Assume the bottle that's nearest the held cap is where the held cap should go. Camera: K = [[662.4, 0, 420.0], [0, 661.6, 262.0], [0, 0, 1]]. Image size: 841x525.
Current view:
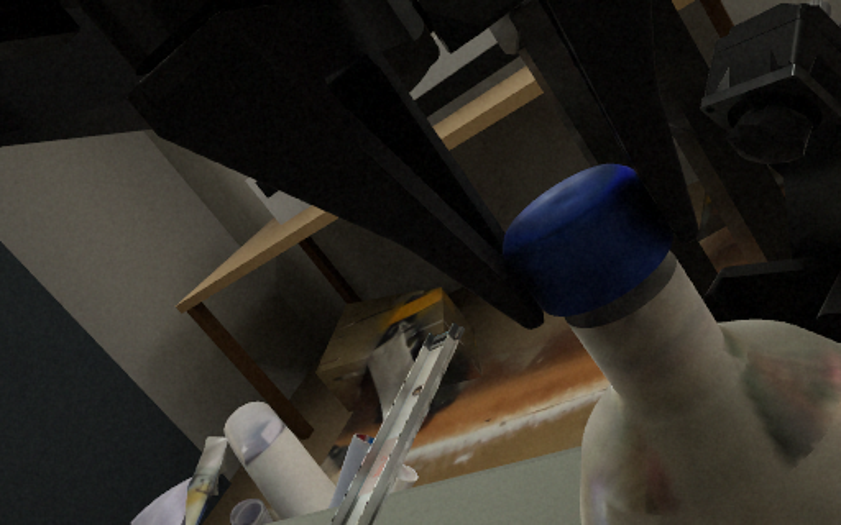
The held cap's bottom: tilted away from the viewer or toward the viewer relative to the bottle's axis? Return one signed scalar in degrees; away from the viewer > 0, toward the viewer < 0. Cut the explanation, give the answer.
1
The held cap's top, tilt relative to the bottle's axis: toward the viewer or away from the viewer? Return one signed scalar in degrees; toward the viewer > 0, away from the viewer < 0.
1
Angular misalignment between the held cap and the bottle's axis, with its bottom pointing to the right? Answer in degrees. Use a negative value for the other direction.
1
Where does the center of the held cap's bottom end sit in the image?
(603, 266)
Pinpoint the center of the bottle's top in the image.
(617, 286)
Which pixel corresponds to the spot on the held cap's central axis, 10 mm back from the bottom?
(575, 226)
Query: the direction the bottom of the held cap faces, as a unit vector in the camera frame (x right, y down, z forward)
[0.60, 0.76, 0.27]
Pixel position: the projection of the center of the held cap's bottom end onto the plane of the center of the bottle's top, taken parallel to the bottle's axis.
(618, 290)
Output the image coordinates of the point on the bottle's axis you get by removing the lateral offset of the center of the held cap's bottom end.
(602, 263)
